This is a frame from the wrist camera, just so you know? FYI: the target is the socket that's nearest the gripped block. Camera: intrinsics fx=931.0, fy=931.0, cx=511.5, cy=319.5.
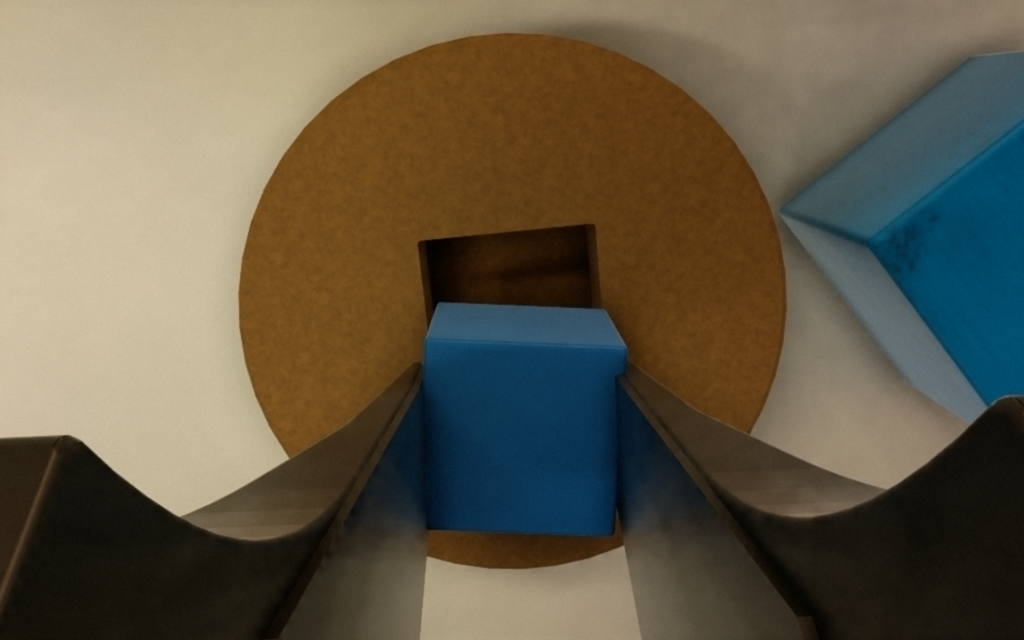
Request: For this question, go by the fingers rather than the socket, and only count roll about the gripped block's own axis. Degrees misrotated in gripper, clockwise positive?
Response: +5°

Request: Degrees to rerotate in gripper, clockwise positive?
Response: -5°

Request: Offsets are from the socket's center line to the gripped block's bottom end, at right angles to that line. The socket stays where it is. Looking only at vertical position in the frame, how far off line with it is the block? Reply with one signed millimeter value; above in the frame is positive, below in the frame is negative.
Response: -12 mm

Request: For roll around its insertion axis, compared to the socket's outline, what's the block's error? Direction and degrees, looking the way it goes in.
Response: Clockwise 8°
